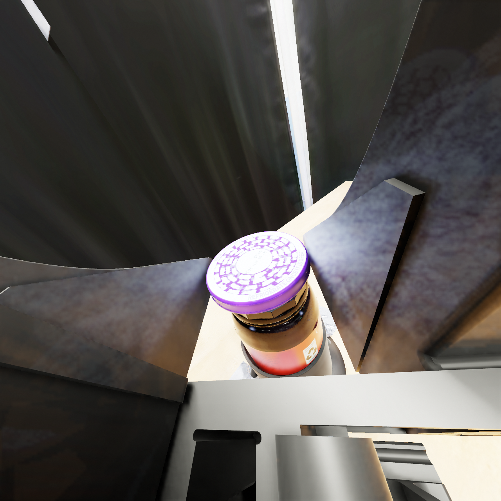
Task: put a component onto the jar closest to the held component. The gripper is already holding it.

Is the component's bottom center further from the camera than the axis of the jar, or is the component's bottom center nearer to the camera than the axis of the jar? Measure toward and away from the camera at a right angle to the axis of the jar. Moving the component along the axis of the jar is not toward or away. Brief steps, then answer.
Bottom at (257, 268), jar at (262, 277)
Gap along the axis ≈ 13.3 mm
Pushed straight on, it lands at (262, 282)
Its miss has a component of 5.0 px nearer to the camera
Scale that way ≈ 0.96 px/mm
Offset = 5.0 / 0.96 = 5.2 mm
Answer: Nearer
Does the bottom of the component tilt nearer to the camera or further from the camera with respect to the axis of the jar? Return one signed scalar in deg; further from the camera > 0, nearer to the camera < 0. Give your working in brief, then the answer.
Bottom at (257, 268)
10 mm back along its center line: (252, 257)
If it were straight, that would be at (252, 256)
The difference has a component of 0.4 px nearer to the camera
At about 0.89 px/mm, that's 0.4 / 0.89 = 0.4 mm
Its upper end leans asin(0.4 / 10) = 2° that way, so its bottom points further from the camera
Answer: 2
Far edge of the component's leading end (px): (247, 243)
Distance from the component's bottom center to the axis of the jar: 5.4 mm
